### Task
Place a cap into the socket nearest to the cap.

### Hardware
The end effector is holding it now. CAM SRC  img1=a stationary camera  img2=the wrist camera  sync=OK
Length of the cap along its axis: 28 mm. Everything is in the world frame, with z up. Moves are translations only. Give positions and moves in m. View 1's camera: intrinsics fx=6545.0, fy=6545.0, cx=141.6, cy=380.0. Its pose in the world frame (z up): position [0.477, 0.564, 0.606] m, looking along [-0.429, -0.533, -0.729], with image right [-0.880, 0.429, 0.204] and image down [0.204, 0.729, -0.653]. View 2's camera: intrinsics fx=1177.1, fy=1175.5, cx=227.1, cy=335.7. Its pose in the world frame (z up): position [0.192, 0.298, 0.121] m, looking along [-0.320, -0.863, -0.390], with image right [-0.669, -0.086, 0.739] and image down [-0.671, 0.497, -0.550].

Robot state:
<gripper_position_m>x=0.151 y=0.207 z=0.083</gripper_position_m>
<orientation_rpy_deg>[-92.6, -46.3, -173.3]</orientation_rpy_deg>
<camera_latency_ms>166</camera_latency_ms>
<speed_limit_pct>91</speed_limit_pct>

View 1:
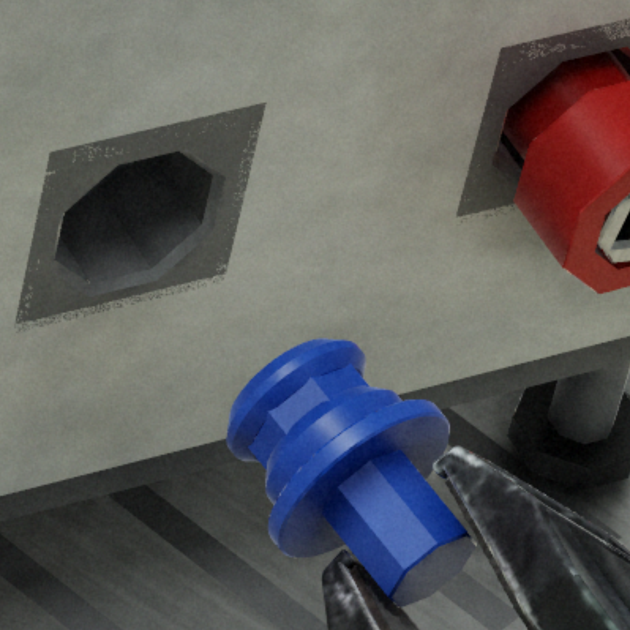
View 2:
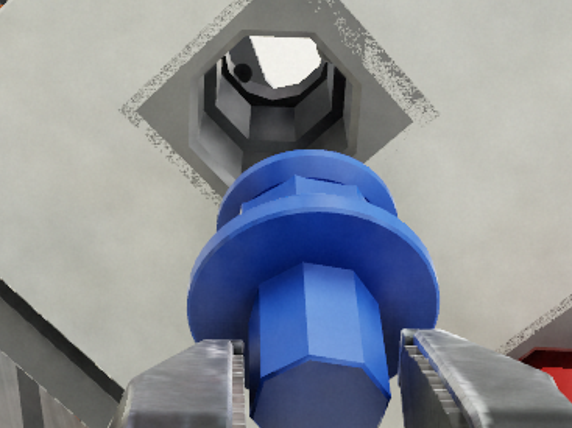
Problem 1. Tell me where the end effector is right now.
x=0.151 y=0.207 z=0.083
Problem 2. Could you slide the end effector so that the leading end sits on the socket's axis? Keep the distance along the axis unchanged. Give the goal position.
x=0.154 y=0.207 z=0.082
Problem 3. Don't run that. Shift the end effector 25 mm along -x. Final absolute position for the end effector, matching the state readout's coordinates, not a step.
x=0.126 y=0.207 z=0.083
